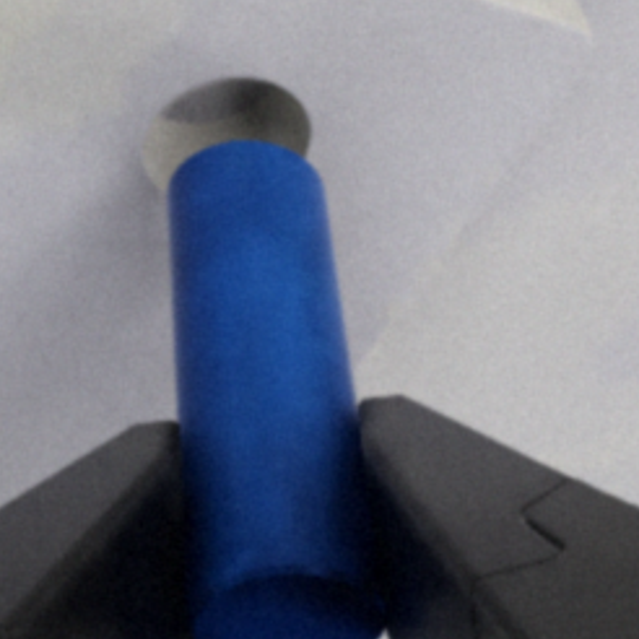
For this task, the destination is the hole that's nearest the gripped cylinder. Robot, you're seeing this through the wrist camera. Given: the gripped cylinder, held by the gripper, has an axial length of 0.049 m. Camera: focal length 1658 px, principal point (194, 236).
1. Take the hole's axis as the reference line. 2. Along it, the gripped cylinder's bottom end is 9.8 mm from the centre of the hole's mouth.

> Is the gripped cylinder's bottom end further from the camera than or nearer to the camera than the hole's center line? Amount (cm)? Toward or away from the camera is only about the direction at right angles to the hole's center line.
0.18 cm nearer
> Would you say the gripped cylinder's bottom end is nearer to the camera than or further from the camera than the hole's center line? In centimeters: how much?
0.18 cm nearer
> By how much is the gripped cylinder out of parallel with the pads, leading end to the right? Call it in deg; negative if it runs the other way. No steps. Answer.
-1
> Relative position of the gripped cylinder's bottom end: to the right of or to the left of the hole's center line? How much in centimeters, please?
0.06 cm right
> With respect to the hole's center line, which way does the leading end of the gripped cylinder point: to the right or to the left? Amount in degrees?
6 degrees right
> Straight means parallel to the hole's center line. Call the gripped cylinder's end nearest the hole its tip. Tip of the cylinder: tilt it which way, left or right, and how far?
6° to the left
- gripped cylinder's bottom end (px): (245, 194)
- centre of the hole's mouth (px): (227, 144)
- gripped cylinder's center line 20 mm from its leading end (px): (260, 347)
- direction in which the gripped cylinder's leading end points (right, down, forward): [-0.04, -0.70, 0.71]
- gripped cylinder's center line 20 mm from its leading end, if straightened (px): (284, 344)
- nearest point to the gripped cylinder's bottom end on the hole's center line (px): (243, 209)
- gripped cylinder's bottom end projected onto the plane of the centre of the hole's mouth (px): (229, 130)
